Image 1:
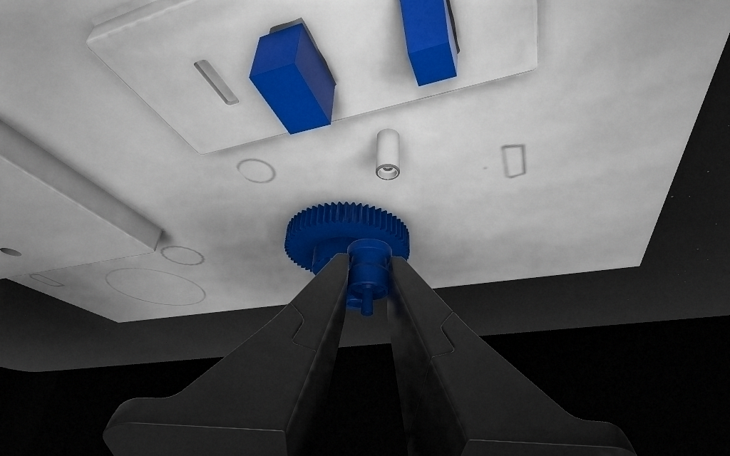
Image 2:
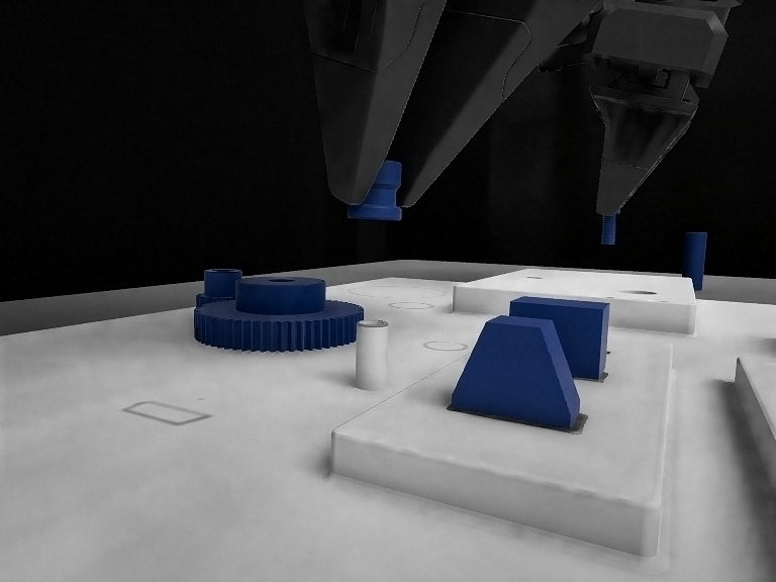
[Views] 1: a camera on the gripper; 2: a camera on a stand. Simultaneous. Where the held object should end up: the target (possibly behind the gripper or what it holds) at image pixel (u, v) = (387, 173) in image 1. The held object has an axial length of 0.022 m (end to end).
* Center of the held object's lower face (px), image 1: (369, 249)
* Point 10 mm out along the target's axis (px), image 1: (387, 196)
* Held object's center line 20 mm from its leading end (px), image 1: (367, 307)
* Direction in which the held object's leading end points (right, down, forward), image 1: [0.04, -0.84, 0.54]
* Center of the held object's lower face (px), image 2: (374, 219)
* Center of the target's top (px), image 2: (372, 322)
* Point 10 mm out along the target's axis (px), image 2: (373, 284)
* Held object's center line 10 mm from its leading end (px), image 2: (375, 181)
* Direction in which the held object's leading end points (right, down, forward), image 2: [-0.05, 0.99, 0.13]
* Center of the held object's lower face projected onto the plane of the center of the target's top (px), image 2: (372, 317)
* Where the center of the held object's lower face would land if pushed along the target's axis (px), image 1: (371, 184)

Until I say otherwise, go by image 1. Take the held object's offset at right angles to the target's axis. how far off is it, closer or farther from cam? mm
farther, 6.5 mm

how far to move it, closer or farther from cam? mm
closer, 6.5 mm

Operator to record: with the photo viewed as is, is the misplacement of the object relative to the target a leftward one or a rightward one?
Leftward

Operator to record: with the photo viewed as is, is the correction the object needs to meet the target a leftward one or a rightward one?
Rightward

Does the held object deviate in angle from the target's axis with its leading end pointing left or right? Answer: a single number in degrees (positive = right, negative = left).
0
